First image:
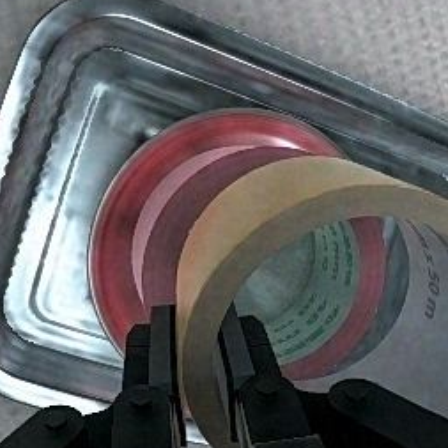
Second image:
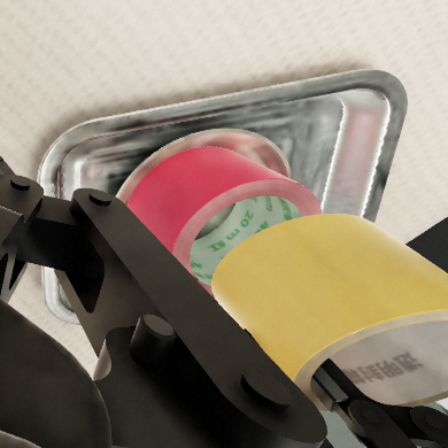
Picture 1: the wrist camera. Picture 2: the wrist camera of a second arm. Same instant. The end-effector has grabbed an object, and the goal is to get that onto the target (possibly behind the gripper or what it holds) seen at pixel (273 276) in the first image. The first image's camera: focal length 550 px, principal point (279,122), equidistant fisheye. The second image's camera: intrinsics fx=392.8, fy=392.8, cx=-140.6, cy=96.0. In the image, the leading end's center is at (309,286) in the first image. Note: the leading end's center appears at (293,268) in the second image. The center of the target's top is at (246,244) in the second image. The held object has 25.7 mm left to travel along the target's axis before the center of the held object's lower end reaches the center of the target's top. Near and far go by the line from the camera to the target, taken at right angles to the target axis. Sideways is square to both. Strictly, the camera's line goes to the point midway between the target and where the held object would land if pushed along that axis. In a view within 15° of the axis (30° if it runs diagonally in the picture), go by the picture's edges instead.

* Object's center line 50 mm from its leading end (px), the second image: (386,354)
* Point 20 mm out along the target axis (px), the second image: (277,266)

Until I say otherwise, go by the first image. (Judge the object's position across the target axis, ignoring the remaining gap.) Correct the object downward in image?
Yes

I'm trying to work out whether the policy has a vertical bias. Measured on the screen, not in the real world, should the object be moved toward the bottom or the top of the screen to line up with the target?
Bottom
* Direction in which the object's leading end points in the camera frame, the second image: [0.04, -0.47, 0.88]
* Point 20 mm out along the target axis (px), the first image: (292,288)

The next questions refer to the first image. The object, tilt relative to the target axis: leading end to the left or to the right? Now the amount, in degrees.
Right, 9°
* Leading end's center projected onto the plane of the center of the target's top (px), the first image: (283,271)

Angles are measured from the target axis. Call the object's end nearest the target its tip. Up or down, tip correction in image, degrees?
Down 6°
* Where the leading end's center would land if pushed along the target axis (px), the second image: (252,240)
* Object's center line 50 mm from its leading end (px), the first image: (355,348)

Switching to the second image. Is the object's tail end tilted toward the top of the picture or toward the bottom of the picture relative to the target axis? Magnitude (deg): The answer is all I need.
Down, 10°

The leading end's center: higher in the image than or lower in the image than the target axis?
Higher
